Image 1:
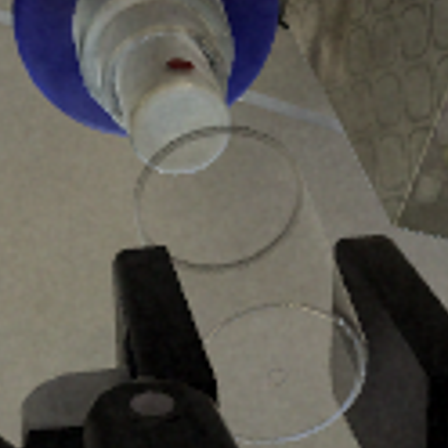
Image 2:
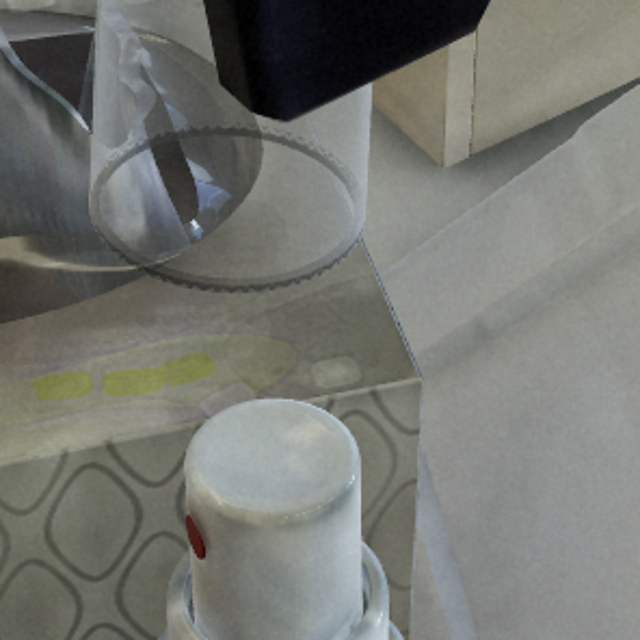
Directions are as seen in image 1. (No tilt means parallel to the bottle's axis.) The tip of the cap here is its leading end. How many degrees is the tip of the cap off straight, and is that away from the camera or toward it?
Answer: 6°, toward the camera
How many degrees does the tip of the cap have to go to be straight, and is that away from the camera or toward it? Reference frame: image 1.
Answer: 6°, away from the camera
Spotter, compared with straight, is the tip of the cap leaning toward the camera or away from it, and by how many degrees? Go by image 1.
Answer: Toward the camera, 6°
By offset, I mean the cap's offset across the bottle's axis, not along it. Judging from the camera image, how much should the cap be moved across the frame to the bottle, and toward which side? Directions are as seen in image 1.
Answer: 2.2 mm toward the left
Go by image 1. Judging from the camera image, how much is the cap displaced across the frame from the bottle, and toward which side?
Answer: 2.2 mm toward the right
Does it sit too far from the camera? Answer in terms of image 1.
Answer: No.
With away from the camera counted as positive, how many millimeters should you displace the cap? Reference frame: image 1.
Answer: 2.0 mm
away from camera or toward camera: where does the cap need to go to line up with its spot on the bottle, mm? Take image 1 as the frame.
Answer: away from camera, 2.0 mm
